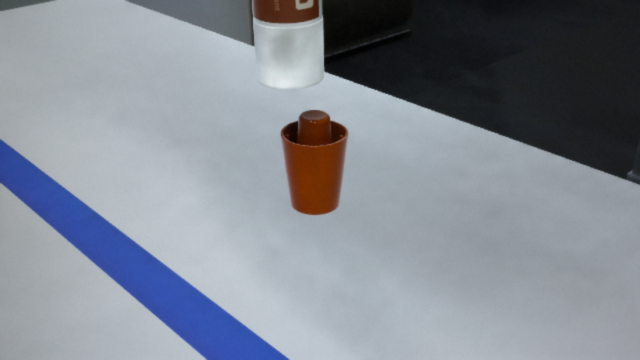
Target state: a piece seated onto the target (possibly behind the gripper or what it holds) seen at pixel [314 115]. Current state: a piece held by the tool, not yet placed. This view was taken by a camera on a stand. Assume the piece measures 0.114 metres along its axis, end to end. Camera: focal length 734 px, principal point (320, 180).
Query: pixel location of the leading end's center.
(290, 77)

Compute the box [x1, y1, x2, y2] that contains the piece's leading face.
[256, 65, 324, 90]

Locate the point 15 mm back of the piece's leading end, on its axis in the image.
(288, 21)

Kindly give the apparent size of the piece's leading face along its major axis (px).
67 px

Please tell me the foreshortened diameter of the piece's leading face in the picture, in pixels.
25 px

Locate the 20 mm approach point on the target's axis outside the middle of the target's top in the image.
(313, 45)

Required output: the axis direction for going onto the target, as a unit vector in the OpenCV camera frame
[0.01, 0.88, 0.48]

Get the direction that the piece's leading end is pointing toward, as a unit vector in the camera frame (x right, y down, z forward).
[0.02, 0.87, 0.49]

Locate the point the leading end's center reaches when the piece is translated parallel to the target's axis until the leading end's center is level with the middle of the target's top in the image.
(291, 123)

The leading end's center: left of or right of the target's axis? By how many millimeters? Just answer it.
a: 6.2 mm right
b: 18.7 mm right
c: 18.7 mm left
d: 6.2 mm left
d

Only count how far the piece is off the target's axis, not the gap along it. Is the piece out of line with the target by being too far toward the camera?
Yes

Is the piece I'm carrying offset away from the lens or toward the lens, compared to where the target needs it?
It's offset toward the lens.

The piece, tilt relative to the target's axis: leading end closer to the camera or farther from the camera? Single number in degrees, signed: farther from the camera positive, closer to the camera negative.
1
